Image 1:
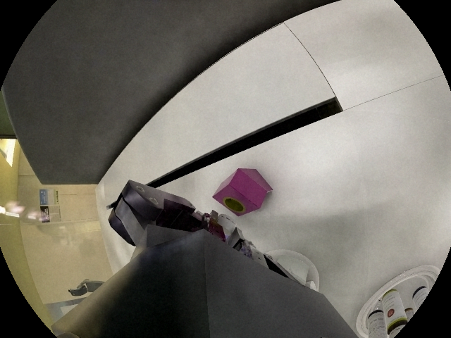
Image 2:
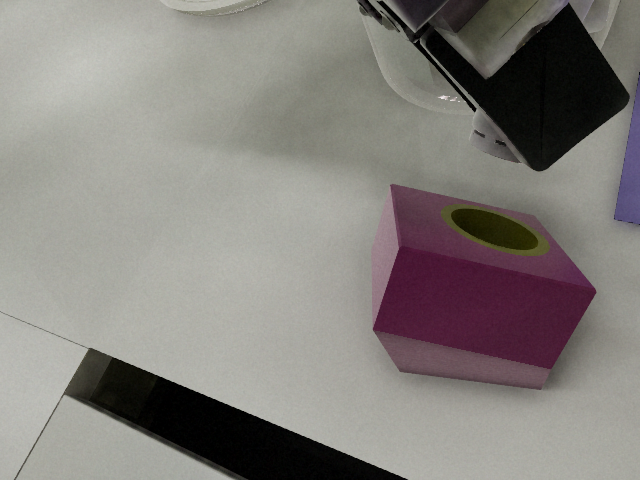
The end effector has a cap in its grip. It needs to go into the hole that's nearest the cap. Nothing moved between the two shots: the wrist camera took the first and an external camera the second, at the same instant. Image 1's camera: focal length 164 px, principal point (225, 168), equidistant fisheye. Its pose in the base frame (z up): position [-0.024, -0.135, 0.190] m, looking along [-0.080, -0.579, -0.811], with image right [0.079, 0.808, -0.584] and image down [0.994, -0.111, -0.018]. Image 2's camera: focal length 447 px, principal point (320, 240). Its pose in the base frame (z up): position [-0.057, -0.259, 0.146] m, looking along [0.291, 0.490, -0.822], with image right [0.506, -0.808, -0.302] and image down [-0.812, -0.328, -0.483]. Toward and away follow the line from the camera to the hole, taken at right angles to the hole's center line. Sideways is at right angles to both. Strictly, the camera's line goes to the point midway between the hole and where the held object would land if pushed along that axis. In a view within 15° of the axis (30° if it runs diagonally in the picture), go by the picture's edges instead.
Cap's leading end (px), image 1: (227, 219)
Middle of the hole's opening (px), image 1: (234, 205)
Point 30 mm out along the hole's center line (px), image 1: (221, 227)
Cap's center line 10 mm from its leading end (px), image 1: (223, 227)
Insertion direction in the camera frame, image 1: [0.46, -0.66, 0.59]
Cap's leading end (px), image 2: (510, 151)
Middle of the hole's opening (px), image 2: (493, 227)
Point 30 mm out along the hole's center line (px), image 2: (541, 115)
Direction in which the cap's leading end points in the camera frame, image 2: [-0.18, 0.86, 0.48]
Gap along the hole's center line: 20 mm
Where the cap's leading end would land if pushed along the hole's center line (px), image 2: (480, 223)
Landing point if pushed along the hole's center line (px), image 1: (236, 205)

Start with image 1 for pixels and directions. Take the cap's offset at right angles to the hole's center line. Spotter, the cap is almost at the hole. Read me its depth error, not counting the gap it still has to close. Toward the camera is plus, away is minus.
+3 mm

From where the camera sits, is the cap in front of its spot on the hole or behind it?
in front

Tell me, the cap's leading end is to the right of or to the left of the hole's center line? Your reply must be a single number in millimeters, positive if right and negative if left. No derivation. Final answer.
2

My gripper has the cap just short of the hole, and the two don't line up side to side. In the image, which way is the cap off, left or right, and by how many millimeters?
Right, 2 mm

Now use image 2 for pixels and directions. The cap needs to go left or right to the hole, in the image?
Right

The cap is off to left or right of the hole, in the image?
Left
